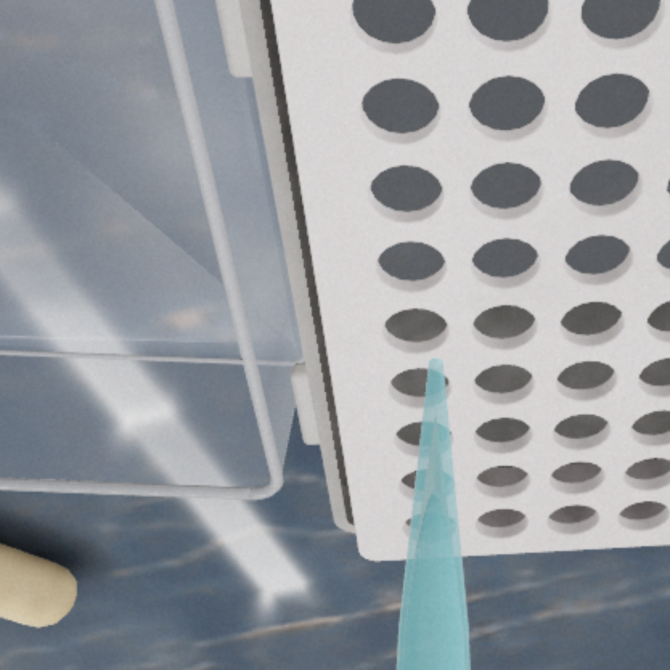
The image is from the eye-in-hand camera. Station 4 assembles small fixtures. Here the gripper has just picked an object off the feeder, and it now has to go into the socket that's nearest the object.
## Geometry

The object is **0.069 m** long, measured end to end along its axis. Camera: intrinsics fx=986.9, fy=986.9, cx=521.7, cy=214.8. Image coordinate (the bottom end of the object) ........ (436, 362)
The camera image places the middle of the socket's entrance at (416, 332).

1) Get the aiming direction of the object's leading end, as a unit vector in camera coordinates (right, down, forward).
[-0.06, -0.64, 0.76]

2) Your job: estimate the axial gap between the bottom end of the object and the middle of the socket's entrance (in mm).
7 mm

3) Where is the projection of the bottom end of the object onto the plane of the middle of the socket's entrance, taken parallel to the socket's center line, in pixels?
(435, 320)

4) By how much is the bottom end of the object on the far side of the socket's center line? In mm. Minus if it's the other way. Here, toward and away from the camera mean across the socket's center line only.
-2

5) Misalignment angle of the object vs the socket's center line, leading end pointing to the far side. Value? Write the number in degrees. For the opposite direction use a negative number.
0

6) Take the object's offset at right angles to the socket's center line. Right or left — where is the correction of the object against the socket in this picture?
Left

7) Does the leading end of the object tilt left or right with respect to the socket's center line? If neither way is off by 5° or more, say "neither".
neither
